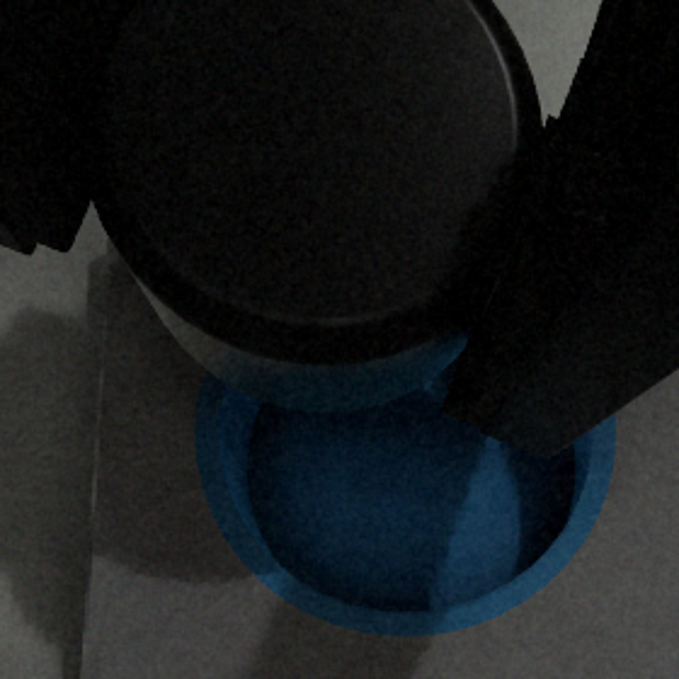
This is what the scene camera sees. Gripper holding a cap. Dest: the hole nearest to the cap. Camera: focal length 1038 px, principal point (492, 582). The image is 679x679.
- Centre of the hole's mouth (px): (407, 427)
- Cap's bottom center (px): (322, 232)
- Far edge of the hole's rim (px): (372, 255)
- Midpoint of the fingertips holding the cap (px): (322, 190)
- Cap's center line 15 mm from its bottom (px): (320, 168)
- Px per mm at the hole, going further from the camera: 9.8
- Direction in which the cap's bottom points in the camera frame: [-0.15, 0.01, 0.99]
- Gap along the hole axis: 7.2 mm
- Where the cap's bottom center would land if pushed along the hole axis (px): (331, 267)
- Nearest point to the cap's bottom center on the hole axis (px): (404, 403)

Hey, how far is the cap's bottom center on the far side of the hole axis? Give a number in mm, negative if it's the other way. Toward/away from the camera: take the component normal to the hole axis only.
17.9

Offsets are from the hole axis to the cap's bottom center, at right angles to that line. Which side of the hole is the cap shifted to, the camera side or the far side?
The far side, 17.9 mm.

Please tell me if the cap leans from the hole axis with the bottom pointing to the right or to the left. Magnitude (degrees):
4° left

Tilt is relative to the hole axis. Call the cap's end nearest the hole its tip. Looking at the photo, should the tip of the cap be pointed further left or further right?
It should be pointed further right.

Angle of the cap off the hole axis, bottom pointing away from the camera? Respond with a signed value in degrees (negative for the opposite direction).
10

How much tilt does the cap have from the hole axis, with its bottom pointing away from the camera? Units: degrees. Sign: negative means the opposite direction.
10
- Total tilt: 10°
